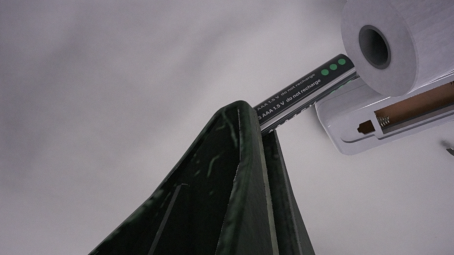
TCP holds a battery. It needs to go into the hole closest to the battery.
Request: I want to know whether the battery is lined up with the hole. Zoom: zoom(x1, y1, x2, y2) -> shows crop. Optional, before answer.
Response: zoom(234, 0, 454, 220)
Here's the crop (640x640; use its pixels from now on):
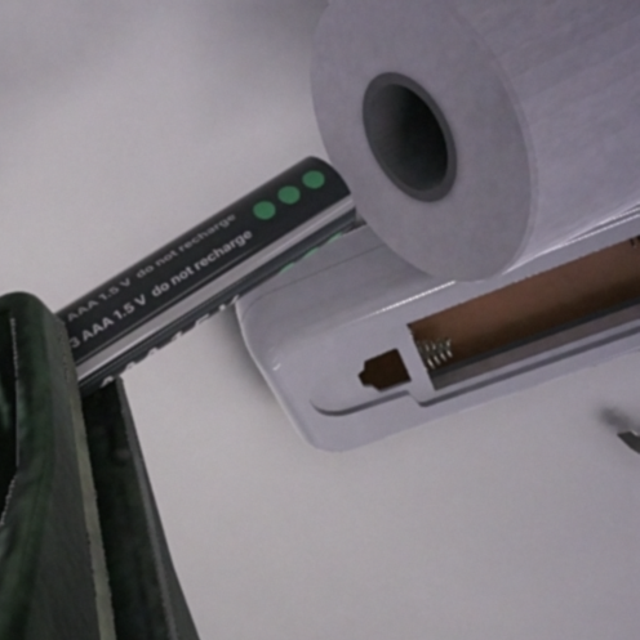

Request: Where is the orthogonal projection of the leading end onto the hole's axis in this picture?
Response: (315, 183)

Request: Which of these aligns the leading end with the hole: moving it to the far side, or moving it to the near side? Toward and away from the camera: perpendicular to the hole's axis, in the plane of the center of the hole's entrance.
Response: far side

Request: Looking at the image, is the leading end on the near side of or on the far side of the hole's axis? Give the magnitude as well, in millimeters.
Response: near side, 2.2 mm

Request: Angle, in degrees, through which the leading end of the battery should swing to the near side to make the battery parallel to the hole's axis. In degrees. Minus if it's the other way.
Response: 1.2

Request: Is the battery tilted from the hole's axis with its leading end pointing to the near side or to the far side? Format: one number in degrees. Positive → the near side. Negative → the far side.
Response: -1.2

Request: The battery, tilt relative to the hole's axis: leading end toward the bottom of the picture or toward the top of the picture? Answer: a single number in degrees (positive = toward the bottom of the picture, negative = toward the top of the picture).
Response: -5.3

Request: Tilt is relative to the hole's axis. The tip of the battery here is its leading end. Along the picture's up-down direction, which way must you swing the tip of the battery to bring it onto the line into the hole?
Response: Downward

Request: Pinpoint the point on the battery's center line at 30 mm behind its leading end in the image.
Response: (123, 320)

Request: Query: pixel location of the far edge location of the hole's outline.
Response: (379, 152)

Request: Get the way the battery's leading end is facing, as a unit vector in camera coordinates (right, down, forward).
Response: [0.84, -0.53, 0.11]

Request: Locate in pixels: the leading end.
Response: (329, 191)

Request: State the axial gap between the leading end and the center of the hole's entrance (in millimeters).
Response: 13.2 mm

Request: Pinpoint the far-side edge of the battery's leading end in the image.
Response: (310, 200)

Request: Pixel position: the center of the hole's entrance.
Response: (407, 138)

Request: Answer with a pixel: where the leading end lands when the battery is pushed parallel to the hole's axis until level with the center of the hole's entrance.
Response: (422, 144)

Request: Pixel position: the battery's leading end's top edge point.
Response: (307, 154)

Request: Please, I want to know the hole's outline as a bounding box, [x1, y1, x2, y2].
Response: [369, 83, 448, 190]

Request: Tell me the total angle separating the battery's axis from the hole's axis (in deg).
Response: 5.5°
